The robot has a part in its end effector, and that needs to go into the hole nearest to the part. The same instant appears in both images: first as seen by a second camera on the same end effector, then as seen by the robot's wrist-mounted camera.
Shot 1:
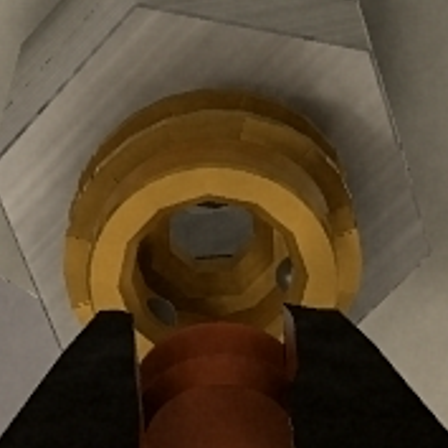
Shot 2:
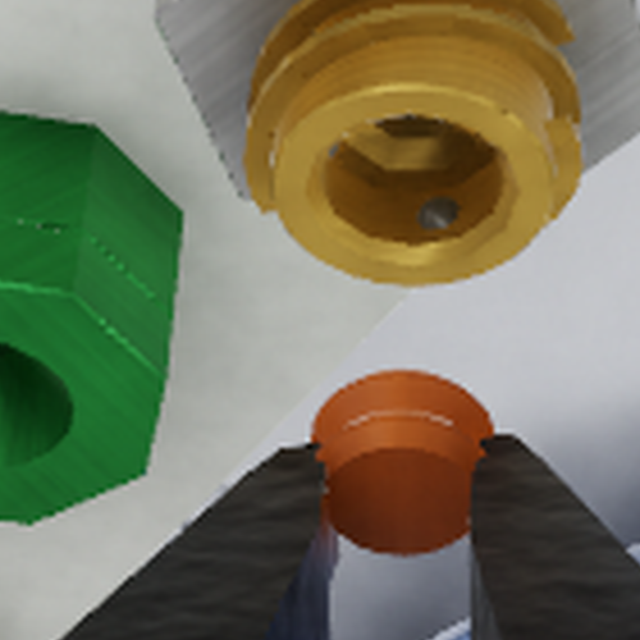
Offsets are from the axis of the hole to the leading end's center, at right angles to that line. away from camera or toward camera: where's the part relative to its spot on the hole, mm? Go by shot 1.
toward camera, 2.0 mm
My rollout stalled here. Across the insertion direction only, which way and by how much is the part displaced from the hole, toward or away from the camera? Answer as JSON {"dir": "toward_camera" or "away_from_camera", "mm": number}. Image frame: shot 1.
{"dir": "toward_camera", "mm": 2.0}
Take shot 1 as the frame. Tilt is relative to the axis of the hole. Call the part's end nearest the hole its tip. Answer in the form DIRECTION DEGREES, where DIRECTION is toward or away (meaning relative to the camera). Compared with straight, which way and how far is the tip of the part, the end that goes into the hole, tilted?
toward 4
